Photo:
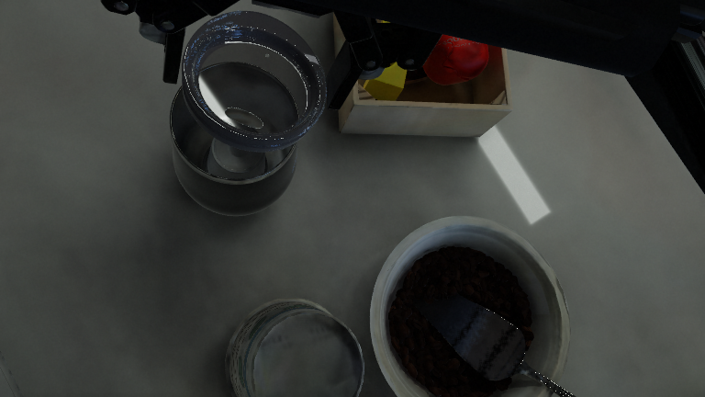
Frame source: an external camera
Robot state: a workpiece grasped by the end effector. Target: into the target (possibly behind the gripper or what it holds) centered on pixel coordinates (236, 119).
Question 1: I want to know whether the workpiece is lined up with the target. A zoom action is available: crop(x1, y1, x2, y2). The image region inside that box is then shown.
crop(90, 0, 390, 300)
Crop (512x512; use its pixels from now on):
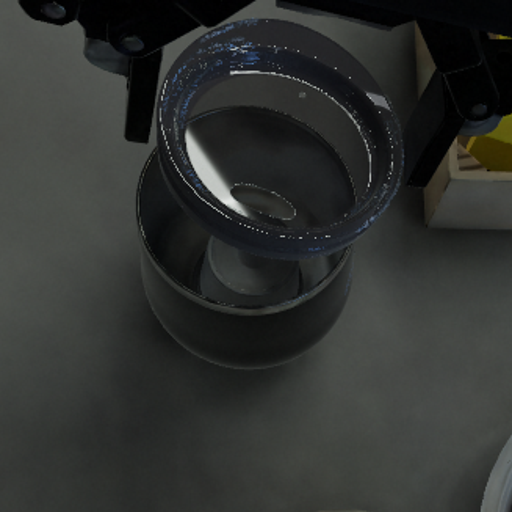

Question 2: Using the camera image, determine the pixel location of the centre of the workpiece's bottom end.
(276, 161)

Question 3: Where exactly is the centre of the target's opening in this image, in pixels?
(249, 204)

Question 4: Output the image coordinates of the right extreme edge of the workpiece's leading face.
(386, 181)

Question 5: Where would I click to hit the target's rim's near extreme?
(244, 306)

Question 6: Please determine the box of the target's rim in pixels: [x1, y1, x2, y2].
[140, 110, 353, 306]

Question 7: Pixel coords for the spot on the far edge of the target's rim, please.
(254, 108)

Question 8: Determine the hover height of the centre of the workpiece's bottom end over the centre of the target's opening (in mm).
41

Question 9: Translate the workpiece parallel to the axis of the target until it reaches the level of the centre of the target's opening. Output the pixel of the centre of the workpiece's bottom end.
(273, 209)

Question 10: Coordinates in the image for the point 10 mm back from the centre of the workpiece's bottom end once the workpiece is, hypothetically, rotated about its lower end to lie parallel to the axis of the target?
(277, 148)

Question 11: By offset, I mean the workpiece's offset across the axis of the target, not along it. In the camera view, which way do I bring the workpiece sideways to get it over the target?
To the left

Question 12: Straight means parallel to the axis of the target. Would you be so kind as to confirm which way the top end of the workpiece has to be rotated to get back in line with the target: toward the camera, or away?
Toward

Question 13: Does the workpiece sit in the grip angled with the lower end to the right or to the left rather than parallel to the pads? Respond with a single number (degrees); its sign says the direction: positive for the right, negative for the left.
-0.2
